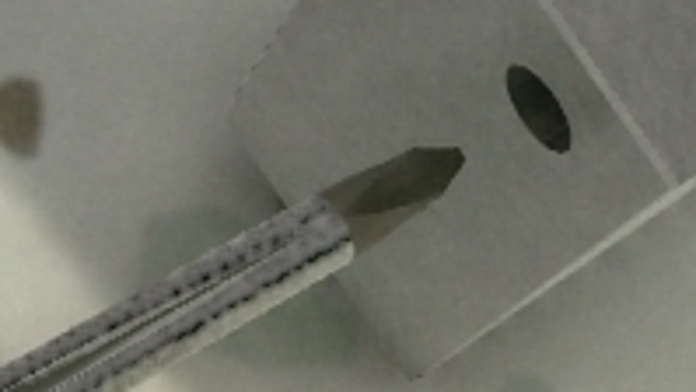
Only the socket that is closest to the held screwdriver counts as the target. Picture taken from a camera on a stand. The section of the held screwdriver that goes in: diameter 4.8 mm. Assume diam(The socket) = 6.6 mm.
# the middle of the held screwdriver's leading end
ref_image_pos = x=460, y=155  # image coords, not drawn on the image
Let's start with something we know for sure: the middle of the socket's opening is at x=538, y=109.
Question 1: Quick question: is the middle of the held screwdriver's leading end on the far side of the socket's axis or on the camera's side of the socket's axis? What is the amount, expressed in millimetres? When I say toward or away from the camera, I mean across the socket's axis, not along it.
far side, 7.0 mm

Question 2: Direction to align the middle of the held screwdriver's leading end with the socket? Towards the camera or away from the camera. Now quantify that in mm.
towards, 7.0 mm

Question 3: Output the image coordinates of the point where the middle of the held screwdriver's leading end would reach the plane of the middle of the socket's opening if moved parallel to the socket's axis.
x=501, y=129

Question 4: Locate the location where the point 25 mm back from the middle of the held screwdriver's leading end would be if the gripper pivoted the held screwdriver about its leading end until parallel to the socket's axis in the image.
x=118, y=372

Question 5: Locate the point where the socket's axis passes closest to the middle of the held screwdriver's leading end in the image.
x=496, y=136

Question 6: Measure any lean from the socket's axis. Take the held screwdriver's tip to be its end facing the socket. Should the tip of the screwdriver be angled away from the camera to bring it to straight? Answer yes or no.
no

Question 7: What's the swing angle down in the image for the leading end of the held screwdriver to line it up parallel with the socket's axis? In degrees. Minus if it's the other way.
-3

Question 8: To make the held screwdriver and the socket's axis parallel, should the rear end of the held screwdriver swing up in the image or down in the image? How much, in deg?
down, 3 deg

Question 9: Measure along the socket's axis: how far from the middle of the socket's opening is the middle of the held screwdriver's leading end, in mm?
3.3 mm

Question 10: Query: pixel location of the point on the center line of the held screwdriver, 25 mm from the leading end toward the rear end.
x=124, y=345
